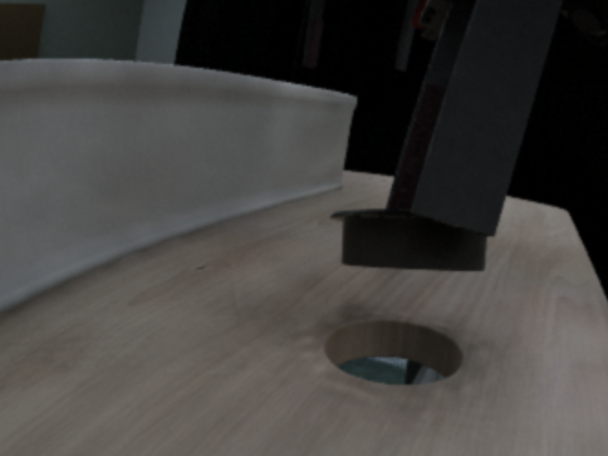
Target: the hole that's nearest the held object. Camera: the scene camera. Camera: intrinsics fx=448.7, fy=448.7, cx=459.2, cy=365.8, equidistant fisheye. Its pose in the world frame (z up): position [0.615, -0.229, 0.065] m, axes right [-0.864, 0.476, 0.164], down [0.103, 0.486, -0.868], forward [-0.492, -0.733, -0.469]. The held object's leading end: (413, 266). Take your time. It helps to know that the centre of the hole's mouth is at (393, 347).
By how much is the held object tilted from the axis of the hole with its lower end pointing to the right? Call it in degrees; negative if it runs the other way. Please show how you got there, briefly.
Lower end at (413, 266)
10 mm back along its center line: (415, 232)
If it were straight, that would be at (417, 233)
The difference has a component of 2.7 px to the left
At about 3.43 px/mm, that's 2.7 / 3.43 = 0.8 mm
Its tail end leans asin(0.8 / 10) = 5° that way, so its lower end points to the right
Answer: 5

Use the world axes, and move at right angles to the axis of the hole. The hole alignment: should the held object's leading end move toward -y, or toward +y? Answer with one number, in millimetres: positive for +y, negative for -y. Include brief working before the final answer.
Move to the right ≈ -2.8 mm, along [-0.91, 0.42, 0.00]
Move further from the camera ≈ -0.1 mm, along [-0.42, -0.91, 0.00]
y: -2.8 × 0.42 + -0.1 × -0.91 = -1.1 mm
Answer: -1.1

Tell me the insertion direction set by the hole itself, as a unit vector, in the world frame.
[0.00, 0.00, -1.00]

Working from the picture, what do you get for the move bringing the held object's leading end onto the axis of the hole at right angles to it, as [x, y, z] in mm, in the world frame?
[2.6, -1.1, 0.0]

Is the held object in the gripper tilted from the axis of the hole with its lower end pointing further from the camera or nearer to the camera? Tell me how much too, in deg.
Nearer, 14 deg

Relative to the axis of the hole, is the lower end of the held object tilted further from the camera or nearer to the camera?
Nearer

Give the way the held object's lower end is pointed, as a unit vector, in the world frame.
[0.03, 0.25, -0.97]

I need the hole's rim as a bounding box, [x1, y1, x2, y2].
[324, 318, 462, 384]

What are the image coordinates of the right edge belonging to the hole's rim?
(463, 355)

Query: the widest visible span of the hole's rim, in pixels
139 px

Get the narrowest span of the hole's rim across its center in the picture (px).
64 px

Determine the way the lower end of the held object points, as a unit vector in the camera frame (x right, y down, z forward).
[-0.06, 0.97, 0.25]

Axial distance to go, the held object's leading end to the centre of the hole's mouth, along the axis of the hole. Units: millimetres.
27.5 mm

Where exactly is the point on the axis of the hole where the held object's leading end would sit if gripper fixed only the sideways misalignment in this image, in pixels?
(403, 264)

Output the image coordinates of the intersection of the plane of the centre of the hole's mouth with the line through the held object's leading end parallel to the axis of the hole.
(402, 348)

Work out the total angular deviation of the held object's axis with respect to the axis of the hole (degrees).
15 deg
